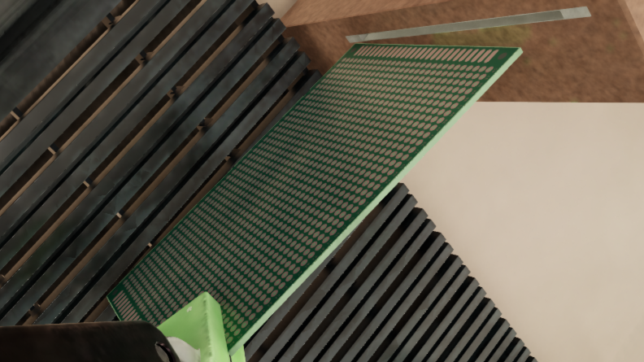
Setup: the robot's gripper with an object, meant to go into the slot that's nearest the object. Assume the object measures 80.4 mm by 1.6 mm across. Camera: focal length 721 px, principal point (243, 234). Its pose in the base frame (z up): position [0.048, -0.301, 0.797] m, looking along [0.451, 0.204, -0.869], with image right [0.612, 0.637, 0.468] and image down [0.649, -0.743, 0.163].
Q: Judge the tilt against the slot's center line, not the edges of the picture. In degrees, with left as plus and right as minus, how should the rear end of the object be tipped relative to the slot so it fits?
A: -4°
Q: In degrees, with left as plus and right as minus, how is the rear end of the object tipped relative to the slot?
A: +4°
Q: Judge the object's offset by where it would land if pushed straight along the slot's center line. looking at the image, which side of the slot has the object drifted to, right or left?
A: left
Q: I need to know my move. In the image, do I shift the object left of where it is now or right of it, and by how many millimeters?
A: Right of it, 0.8 mm
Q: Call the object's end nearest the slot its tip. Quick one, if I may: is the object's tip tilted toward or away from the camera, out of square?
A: Toward
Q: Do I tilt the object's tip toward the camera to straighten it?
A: No.
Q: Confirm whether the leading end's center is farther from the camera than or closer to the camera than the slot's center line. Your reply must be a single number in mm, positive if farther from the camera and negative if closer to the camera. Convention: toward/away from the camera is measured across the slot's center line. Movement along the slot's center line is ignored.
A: -0.2
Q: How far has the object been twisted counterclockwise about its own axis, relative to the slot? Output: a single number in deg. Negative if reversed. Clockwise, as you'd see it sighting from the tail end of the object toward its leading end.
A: 2
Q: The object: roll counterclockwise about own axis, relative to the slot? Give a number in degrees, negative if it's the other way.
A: 2
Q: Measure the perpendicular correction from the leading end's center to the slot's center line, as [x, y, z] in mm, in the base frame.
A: [0.8, 0.0, 0.2]
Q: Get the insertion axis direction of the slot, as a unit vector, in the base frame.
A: [0.00, 1.00, 0.00]
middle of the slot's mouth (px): (444, 28)
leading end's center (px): (425, 46)
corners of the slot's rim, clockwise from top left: (358, 35), (559, 10), (564, 18), (362, 40)
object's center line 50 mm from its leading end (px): (307, 167)
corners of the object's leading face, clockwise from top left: (355, 43), (520, 46), (523, 51), (357, 46)
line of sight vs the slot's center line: 57°
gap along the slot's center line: 8.8 mm
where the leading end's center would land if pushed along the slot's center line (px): (442, 26)
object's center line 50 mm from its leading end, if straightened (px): (320, 170)
